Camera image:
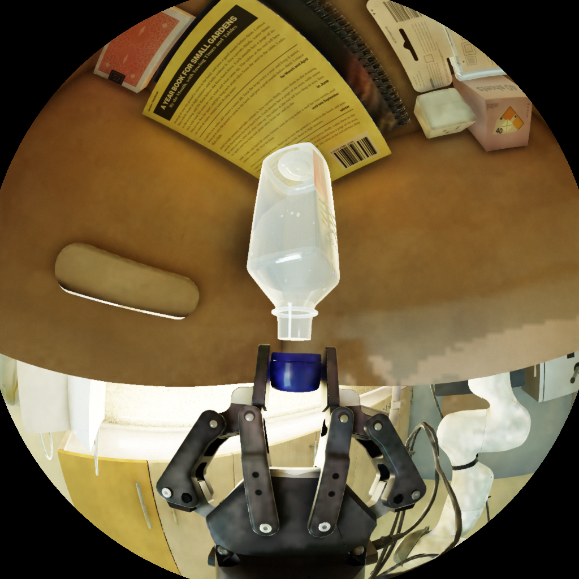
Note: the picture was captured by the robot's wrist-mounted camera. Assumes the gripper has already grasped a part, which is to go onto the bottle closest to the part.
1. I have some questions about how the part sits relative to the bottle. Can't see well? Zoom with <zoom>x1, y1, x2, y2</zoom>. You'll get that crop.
<zoom>260, 310, 360, 410</zoom>
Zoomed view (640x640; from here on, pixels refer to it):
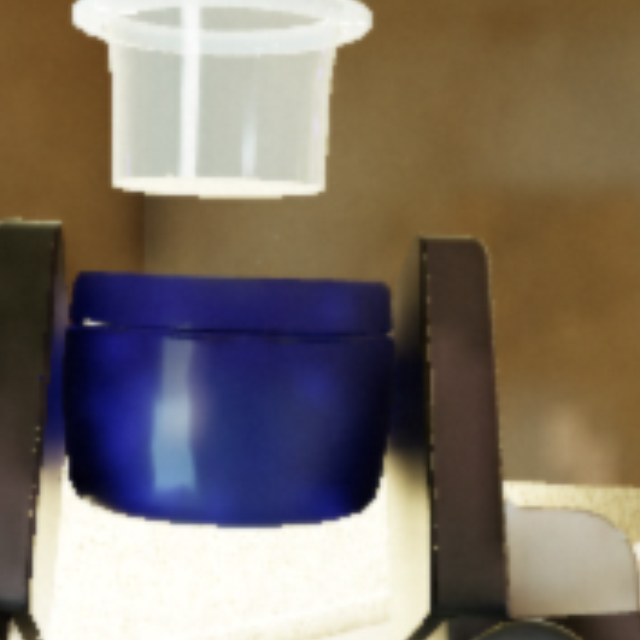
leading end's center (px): (232, 278)
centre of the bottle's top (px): (217, 188)
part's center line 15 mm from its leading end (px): (225, 432)
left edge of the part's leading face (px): (74, 270)
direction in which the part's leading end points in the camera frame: [0.04, -0.95, 0.30]
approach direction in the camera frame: [0.03, -0.95, 0.32]
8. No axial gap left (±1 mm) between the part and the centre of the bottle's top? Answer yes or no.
no
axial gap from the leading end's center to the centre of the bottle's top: 10.1 mm
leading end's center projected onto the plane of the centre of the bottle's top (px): (235, 174)
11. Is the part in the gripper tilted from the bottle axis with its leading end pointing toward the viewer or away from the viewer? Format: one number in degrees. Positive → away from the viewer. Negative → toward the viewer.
-1
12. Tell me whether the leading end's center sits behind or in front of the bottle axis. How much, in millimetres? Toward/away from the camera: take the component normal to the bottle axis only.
Hard to tell from this view: probably between 23.0 mm in front and 4.0 mm in front. I'd look again from closer, or from another side.
